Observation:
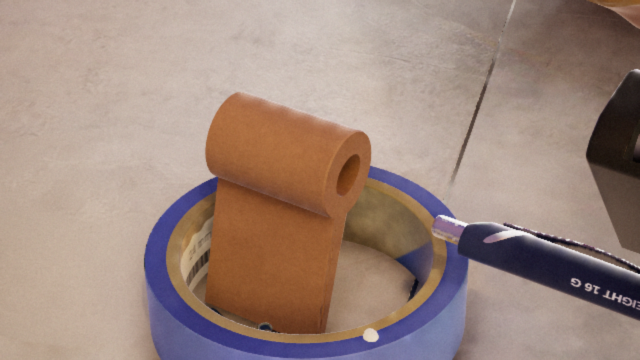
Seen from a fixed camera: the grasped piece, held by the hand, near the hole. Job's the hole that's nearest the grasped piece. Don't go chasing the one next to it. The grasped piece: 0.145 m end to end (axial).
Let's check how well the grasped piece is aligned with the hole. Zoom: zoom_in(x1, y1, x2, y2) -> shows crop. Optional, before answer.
zoom_in(260, 20, 600, 360)
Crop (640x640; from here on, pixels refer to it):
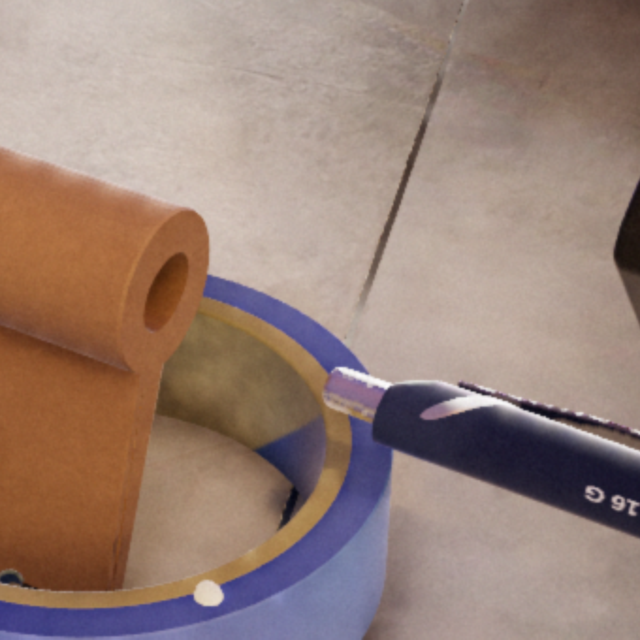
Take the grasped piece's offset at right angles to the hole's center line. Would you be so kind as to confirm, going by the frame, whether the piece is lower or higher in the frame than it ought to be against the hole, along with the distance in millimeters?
Lower, 5 mm
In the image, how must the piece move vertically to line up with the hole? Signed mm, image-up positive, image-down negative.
+5 mm
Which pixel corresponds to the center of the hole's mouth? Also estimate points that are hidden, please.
(166, 292)
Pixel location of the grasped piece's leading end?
(328, 384)
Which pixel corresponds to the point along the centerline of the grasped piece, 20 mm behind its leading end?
(451, 429)
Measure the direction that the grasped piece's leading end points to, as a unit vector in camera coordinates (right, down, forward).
[-0.85, -0.31, 0.43]
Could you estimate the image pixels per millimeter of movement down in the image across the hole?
6.7
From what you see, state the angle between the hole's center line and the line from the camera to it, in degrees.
65
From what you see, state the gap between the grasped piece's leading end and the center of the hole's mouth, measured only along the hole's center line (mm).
29
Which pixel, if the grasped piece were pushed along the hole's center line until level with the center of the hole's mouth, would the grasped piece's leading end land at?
(159, 324)
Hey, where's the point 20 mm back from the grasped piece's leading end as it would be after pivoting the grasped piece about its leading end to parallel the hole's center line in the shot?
(451, 428)
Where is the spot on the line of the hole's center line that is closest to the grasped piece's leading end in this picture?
(336, 351)
